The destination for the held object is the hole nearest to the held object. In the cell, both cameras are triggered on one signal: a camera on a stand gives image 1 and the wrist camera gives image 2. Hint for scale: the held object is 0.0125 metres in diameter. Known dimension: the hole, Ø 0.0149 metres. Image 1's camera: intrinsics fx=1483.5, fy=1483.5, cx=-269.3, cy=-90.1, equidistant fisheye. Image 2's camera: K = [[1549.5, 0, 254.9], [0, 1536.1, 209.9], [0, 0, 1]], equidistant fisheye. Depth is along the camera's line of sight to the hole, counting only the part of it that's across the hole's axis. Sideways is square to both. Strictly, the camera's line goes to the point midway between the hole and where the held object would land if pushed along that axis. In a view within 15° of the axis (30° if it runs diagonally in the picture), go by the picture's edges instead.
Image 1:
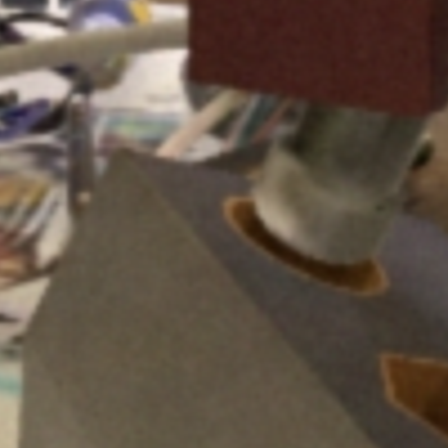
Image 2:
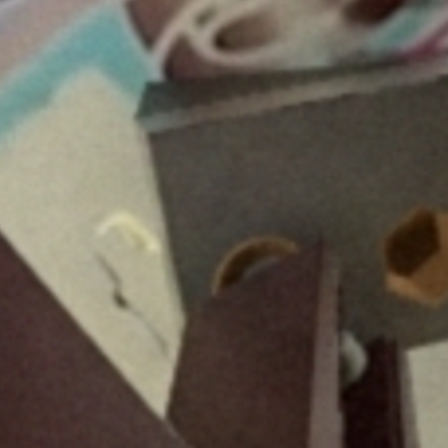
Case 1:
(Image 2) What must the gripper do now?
Swing the held object's back end 9° left and 6° toward the top of the picture, pivoting on its leading end. Then push it straight in.
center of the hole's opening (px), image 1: x=306, y=244
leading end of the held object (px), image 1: x=313, y=226
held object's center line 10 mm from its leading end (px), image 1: x=361, y=130
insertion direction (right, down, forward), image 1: [-0.34, 0.91, 0.25]
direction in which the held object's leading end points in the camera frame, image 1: [-0.23, 0.89, 0.40]
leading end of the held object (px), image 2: x=272, y=296
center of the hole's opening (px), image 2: x=267, y=290
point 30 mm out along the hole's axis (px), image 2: x=307, y=340
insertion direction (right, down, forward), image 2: [-0.16, -0.17, 0.97]
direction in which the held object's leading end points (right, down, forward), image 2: [-0.31, -0.27, 0.91]
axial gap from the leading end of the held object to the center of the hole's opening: 1.9 mm
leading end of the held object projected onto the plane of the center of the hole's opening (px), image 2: x=269, y=293
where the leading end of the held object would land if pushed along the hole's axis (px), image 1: x=303, y=244
